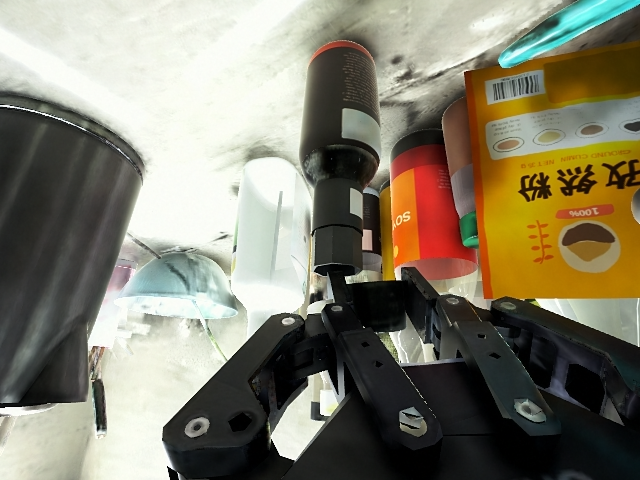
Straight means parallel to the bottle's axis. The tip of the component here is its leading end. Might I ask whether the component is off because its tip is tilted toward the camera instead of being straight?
Yes
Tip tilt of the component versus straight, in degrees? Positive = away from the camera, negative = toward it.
-12°
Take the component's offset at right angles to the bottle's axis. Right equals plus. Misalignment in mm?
18 mm
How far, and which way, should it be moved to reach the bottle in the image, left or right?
18 mm left
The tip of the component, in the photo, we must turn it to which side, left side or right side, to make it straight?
right
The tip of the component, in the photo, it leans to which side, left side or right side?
left
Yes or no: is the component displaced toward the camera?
Yes
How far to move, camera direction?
3 mm away from the camera.
